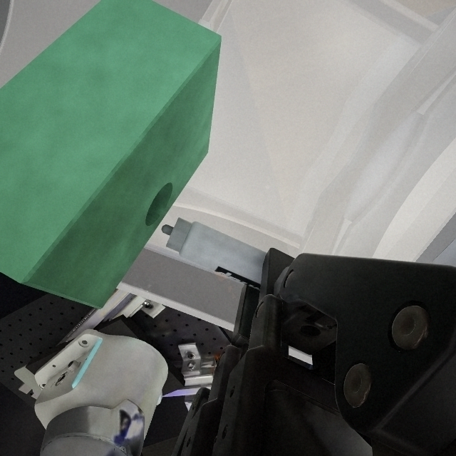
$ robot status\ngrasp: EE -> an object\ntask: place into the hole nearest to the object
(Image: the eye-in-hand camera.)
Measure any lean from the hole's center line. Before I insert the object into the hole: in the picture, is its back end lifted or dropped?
Lifted
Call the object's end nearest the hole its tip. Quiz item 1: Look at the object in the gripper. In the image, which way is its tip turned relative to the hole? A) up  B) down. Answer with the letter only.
B
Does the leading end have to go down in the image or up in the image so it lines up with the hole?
up
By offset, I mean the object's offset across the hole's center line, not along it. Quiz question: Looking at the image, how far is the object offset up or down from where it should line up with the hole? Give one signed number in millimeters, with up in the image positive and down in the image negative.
-8 mm
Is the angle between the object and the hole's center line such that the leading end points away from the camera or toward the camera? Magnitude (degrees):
toward, 11°
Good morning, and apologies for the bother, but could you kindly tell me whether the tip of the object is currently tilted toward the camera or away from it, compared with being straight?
Toward
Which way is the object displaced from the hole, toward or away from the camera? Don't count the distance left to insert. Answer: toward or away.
away
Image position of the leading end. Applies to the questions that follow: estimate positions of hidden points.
(161,227)
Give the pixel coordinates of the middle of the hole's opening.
(159,204)
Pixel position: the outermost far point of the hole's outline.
(164,208)
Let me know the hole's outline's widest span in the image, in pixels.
49 px
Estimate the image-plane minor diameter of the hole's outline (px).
14 px
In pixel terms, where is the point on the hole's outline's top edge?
(171,183)
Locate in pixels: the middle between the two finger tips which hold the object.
(277,278)
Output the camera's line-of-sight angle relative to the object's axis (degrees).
87°
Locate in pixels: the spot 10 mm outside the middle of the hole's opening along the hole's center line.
(180,215)
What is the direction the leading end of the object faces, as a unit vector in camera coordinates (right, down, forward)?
[-0.90, -0.41, -0.14]
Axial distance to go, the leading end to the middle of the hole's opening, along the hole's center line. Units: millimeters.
4 mm
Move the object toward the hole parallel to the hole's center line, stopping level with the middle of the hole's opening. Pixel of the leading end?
(154,223)
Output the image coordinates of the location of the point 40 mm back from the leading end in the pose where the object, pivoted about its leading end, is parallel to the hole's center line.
(240,271)
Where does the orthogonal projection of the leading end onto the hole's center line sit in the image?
(167,208)
